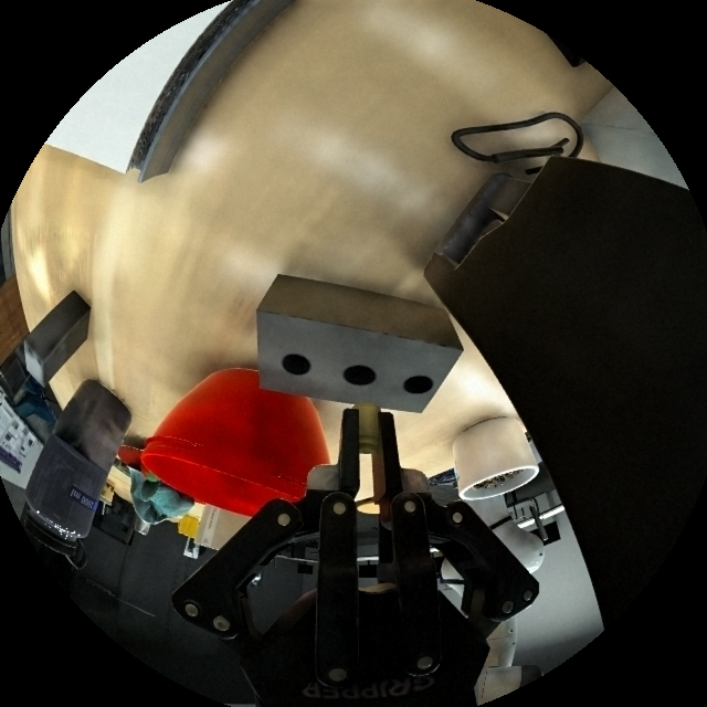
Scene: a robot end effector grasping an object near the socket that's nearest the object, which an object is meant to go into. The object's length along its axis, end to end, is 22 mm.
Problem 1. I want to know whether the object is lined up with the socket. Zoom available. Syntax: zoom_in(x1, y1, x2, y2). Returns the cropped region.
zoom_in(290, 310, 450, 470)
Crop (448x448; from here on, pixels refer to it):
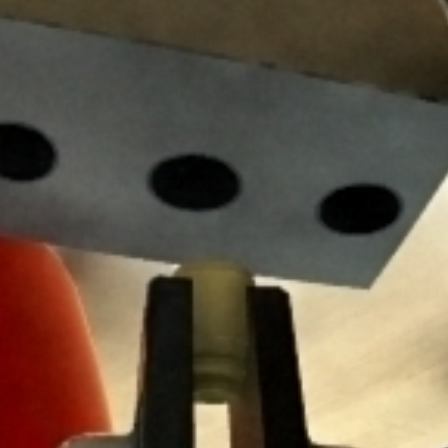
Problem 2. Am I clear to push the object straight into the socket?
No. Tilt the object's rear end 8 deg toward the viewer, pivoting on its leading end. Move the object 3.0 mm to the left and 8.6 mm toward the viewer. Then slide it straight in.
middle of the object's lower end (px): [213, 273]
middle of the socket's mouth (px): [194, 184]
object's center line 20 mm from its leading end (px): [211, 387]
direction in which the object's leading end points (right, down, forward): [0.03, -0.77, 0.64]
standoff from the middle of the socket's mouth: 12.5 mm
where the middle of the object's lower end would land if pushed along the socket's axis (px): [212, 216]
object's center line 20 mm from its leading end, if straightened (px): [214, 379]
